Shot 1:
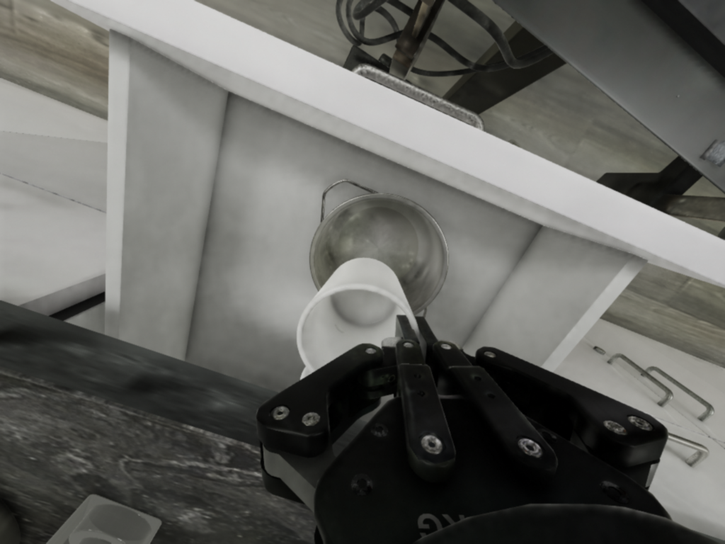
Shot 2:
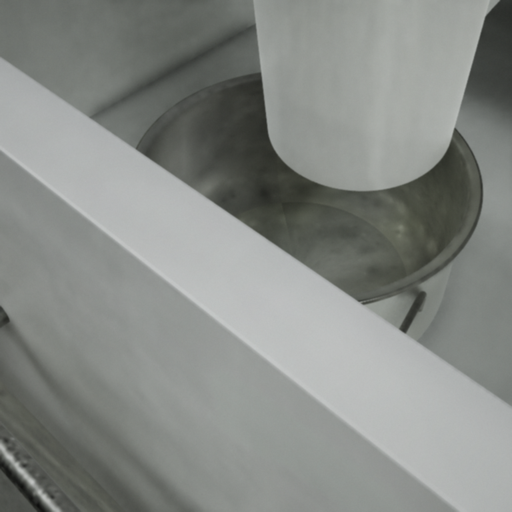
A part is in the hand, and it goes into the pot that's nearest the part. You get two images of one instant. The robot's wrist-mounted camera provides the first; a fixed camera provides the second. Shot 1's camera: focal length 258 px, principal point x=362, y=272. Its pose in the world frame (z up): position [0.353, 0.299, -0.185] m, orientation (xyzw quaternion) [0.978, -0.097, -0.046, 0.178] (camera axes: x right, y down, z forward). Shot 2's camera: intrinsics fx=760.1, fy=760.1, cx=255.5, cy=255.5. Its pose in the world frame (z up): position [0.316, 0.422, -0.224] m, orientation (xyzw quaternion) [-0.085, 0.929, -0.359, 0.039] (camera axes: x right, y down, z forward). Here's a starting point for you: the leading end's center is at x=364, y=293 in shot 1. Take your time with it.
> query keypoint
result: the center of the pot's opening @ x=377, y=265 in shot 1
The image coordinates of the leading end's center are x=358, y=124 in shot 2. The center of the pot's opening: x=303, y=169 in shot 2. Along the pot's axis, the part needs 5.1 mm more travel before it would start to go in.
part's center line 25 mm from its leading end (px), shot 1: x=362, y=303
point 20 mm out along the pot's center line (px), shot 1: x=377, y=274
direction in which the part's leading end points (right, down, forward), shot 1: [0.05, -0.27, 0.96]
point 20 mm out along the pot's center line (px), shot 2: x=305, y=122
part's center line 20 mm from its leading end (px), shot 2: x=362, y=79
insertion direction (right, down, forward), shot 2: [0.01, 0.67, 0.74]
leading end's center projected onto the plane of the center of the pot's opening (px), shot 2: x=357, y=135
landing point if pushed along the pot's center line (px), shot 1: x=364, y=290
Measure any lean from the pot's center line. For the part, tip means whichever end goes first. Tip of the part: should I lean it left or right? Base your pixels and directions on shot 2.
Left.
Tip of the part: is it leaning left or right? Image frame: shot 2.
Right.
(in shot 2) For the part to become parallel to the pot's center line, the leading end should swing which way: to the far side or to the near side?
near side
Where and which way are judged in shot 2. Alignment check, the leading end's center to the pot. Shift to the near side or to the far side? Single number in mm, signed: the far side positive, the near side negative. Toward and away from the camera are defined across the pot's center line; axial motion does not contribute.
-20.1
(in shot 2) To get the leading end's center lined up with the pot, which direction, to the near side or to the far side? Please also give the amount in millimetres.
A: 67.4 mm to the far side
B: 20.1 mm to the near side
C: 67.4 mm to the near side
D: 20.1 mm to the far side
B
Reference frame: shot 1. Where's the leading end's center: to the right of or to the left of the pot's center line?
left
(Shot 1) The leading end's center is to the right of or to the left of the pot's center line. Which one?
left
